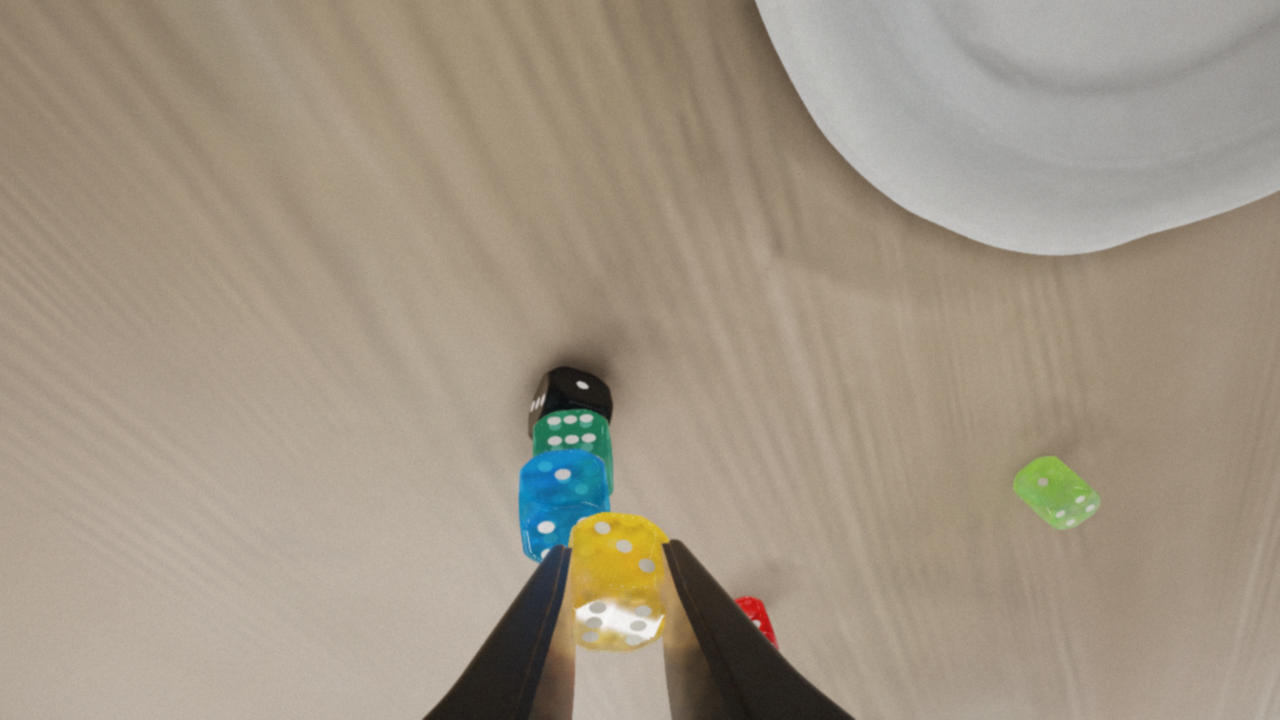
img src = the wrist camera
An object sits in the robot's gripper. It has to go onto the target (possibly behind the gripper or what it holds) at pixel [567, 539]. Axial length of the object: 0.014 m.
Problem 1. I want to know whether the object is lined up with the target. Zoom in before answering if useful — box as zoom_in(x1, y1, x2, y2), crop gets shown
zoom_in(440, 380, 750, 690)
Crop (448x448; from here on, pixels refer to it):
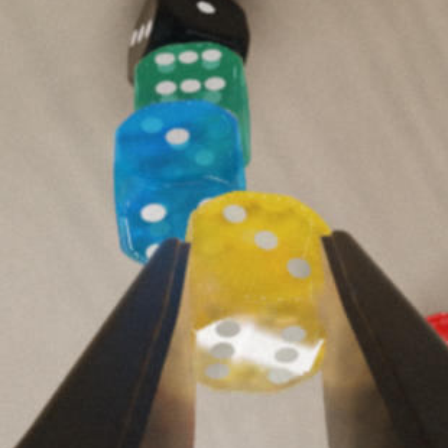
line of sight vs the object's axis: 47°
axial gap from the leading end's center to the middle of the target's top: 2 mm
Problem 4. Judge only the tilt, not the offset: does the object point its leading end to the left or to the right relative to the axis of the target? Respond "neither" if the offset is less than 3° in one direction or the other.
right
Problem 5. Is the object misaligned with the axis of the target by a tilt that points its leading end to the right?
yes
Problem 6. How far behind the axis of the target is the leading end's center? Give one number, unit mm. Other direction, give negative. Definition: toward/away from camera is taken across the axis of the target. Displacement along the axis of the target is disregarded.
0
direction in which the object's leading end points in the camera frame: [-0.06, -0.50, 0.86]
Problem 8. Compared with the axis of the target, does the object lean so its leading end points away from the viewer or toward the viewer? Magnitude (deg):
away, 1°
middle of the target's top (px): x=184, y=230
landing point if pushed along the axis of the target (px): x=248, y=220
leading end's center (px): x=251, y=235
